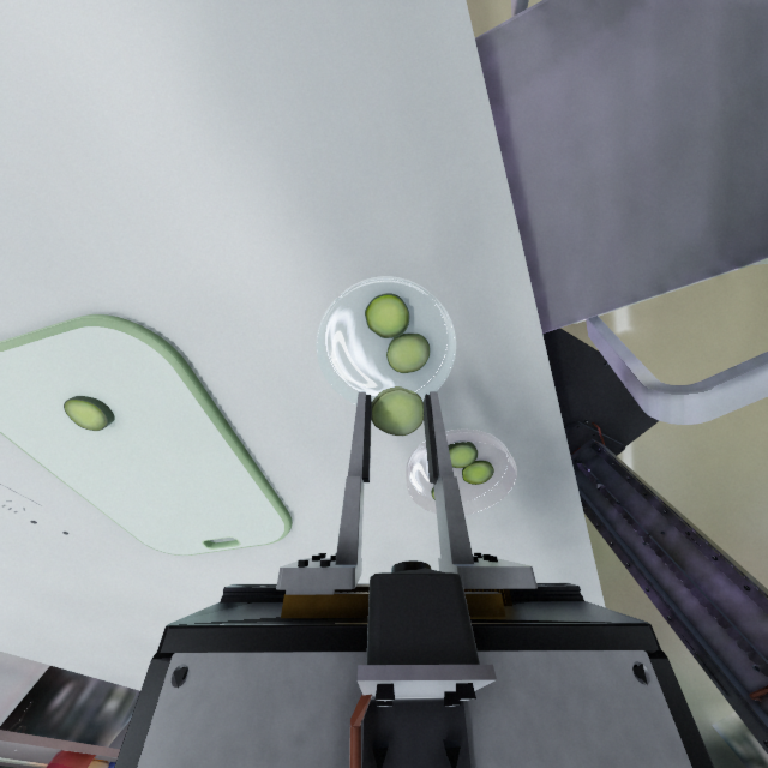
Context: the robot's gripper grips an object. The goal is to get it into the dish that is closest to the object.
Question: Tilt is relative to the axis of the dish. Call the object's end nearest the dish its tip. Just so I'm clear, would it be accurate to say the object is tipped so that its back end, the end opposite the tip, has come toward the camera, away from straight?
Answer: Yes
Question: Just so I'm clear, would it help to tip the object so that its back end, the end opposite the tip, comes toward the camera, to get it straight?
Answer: No
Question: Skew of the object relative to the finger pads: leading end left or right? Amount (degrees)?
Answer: Can't tell exactly from this view: somewhere between 26° left and 4° right. A closer look or another angle would help.
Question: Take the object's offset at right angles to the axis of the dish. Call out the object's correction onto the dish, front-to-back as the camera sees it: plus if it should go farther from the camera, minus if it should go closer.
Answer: -21.4 mm
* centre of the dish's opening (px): (386, 354)
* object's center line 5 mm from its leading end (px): (396, 413)
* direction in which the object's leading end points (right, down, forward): [-0.01, -0.31, 0.95]
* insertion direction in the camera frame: [0.01, -0.48, 0.88]
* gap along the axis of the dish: 37.2 mm
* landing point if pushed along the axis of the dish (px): (394, 381)
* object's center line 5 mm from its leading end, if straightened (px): (396, 414)
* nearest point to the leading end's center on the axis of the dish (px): (386, 378)
